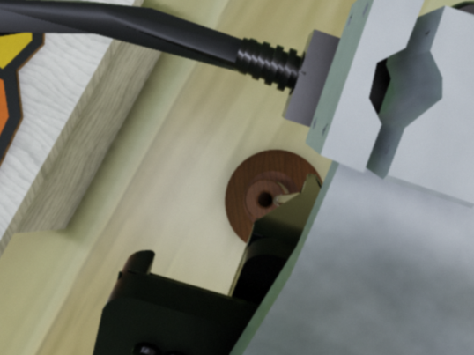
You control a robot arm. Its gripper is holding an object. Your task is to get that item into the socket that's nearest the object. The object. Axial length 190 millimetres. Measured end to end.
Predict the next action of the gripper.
Tilt the object's rear end 13 deg left, pivoting on its leading end. Move the object 8.8 mm left and 0.7 mm up in the image. Then guide it straight in.
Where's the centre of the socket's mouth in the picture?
[264, 199]
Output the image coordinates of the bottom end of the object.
[278, 200]
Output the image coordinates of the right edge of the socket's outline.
[273, 199]
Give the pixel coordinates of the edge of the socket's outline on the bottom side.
[264, 208]
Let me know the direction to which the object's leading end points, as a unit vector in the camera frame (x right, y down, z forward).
[-0.12, 0.18, 0.98]
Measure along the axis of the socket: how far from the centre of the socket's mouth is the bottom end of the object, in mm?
Hard to tell when looking along the axis: about 0 to 16 mm. A look from the side would help.
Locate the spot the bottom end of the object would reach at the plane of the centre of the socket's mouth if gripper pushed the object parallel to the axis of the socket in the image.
[278, 200]
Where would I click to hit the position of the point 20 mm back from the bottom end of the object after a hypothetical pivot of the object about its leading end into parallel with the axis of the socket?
[275, 200]
